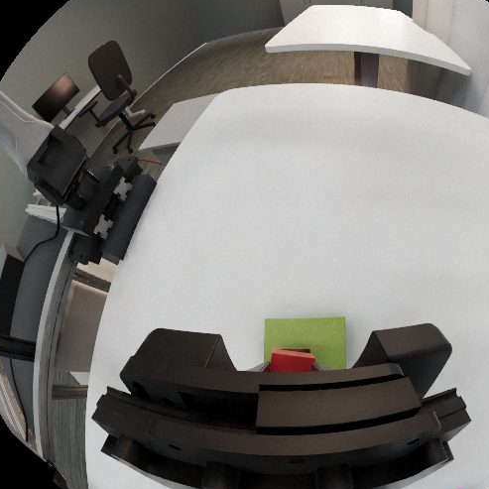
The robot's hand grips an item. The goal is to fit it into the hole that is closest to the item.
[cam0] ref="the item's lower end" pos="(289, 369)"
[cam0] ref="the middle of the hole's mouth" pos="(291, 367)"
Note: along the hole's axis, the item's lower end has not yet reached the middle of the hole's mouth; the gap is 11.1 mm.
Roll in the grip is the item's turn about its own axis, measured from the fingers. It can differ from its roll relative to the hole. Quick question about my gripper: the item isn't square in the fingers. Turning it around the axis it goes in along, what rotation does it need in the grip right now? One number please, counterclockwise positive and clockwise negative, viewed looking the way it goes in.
8°
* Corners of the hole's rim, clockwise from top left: (273, 348), (310, 348), (309, 385), (273, 384)
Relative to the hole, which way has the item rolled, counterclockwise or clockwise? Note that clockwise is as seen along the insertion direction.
Clockwise
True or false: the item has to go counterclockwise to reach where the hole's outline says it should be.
True.
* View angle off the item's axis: 11°
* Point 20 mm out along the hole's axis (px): (288, 370)
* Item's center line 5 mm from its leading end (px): (289, 370)
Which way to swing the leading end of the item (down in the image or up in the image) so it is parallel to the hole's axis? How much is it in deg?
Down, 3°
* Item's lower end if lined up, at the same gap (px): (289, 369)
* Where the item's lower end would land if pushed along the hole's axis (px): (291, 367)
